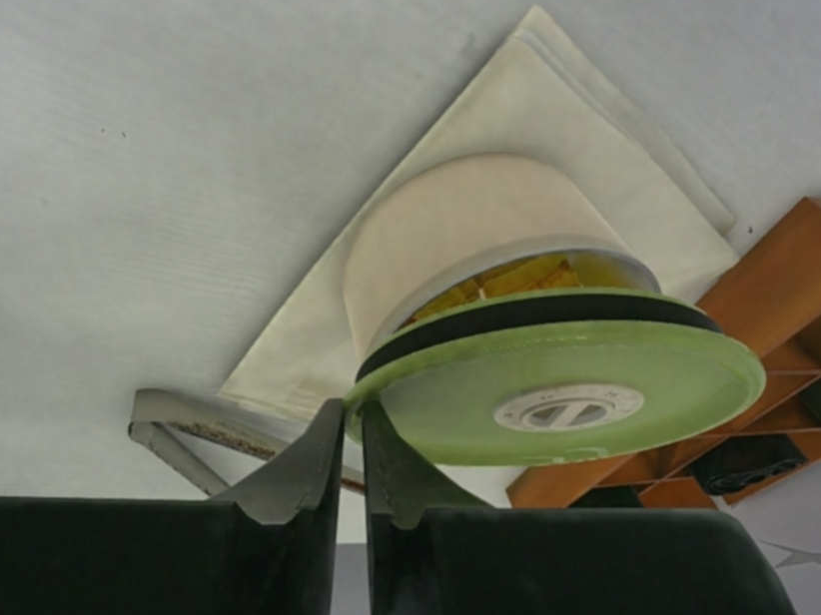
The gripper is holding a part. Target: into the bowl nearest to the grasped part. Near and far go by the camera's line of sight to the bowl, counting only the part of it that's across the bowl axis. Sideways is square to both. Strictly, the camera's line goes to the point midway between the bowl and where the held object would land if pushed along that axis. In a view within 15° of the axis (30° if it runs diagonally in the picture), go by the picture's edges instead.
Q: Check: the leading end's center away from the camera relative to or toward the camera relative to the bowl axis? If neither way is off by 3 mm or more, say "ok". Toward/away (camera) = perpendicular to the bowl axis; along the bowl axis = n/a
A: toward

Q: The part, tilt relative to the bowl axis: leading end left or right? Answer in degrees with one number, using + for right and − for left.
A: 16

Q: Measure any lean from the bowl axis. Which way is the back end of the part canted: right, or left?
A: It's canted left.

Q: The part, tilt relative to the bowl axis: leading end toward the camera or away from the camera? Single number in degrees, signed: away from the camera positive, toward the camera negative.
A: -7

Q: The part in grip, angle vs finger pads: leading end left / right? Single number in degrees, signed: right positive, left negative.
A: 0

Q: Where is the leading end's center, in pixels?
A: [520, 378]

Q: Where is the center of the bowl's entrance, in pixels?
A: [508, 367]

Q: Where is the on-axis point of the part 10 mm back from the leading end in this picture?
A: [524, 407]

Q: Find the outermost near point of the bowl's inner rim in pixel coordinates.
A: [466, 281]

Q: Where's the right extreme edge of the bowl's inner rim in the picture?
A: [657, 302]

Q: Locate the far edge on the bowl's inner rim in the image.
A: [536, 421]

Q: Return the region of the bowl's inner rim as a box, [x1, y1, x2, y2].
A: [369, 253, 655, 440]

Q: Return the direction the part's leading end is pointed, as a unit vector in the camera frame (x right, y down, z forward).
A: [0.01, -0.90, 0.44]

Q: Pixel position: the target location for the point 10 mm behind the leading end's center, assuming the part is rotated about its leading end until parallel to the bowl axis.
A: [533, 403]

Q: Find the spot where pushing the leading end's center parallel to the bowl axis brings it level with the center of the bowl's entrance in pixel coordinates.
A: [497, 333]
